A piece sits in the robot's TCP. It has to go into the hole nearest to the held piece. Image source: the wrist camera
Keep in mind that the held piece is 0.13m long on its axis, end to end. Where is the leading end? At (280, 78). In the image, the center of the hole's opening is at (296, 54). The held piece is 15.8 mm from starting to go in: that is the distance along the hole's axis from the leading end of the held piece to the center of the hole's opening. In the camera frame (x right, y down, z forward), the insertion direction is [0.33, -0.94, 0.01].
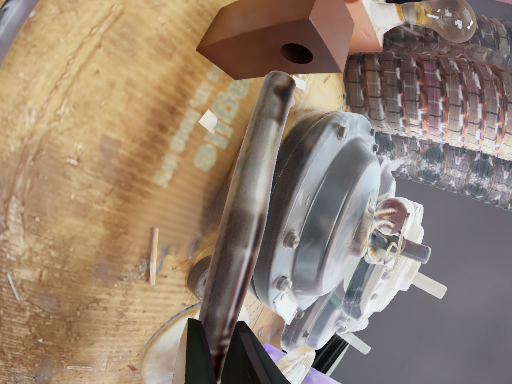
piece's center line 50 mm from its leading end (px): (252, 190)
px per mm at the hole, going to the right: 2.2
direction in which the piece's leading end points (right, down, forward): [0.24, -0.96, 0.18]
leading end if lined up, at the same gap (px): (286, 81)
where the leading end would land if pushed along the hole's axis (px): (291, 51)
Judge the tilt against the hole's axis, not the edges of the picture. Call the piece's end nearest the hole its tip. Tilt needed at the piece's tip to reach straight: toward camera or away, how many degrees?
Toward, 10°
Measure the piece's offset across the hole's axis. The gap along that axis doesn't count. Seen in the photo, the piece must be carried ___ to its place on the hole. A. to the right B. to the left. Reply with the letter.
A
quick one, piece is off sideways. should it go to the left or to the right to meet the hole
to the right
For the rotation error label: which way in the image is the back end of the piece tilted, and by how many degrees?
Right, 5°
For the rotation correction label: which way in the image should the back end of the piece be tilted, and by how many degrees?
Left, 5°
